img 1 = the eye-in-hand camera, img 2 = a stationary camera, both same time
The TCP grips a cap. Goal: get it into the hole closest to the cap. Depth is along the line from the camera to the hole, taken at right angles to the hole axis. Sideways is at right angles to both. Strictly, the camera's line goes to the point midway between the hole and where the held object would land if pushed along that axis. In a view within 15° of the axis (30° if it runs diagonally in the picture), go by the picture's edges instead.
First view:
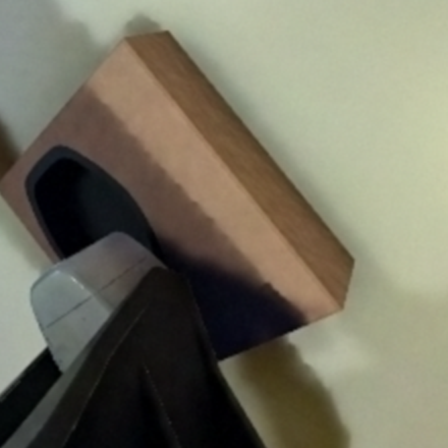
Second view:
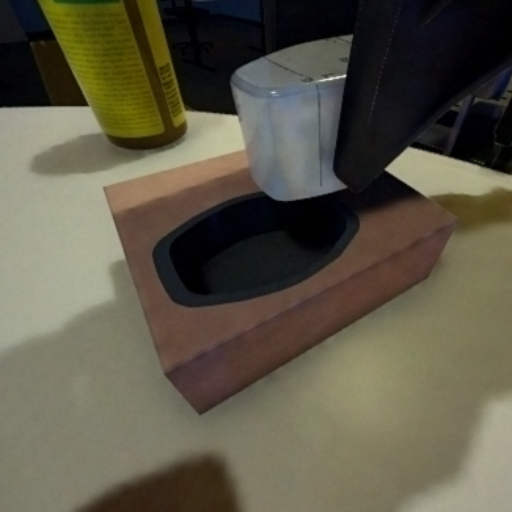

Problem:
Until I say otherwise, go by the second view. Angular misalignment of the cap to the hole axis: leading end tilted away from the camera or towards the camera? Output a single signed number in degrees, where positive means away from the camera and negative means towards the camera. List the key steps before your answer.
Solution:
If it were straight, the cap would be seen about 62° from end-on
It's seen about 59° from end-on
Its tail end leans 62 - 59 = 3° towards the camera, so its leading end points away from the camera
So: 3
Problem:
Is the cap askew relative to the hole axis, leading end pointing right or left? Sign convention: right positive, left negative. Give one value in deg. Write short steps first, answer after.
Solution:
Leading end at (325, 160)
20 mm back along its center line: (324, 88)
If it were straight, that would be at (331, 86)
The difference has a component of 7.1 px left
At about 3.94 px/mm, that's 7.1 / 3.94 = 1.8 mm
Its tail end leans asin(1.8 / 20) = 5° that way, so its leading end points right
So: 5
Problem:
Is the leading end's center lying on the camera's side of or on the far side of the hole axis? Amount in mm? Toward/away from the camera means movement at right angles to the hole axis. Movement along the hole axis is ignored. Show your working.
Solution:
The second view: leading end at (325, 160), hole at (262, 234)
The first view: leading end at (143, 305), hole at (93, 230)
Let g be the gap along the axis, d the offset away from the second view's camera, and s the offset to the right in the second view
s ≈ 18.3 mm
In the second view it looks 20.7 mm out along the axis: 0.74 g + 0.66 d - 0.1 s = 20.7
In the first view it looks 0.9 mm out along the axis: 0.66 g - 0.65 d + 0.37 s = 0.9
Solving: g = 11.7 mm, d = 21.0 mm
So: Far side, 21.0 mm
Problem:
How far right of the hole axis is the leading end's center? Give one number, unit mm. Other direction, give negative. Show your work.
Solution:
Leading end at (325, 160), hole at (262, 234)
Gap along the axis ≈ 11.7 mm
Pushed straight in, it lands at (322, 192)
Its miss has a component of 59.0 px right
Scale that way ≈ 3.22 px/mm
Offset = 59.0 / 3.22 = 18.3 mm
So: 18.3
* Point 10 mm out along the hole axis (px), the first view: (75, 243)
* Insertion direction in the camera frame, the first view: [0.52, -0.35, 0.78]
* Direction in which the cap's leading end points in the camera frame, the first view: [0.57, -0.26, 0.78]
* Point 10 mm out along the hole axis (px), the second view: (259, 205)
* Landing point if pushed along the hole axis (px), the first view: (160, 285)
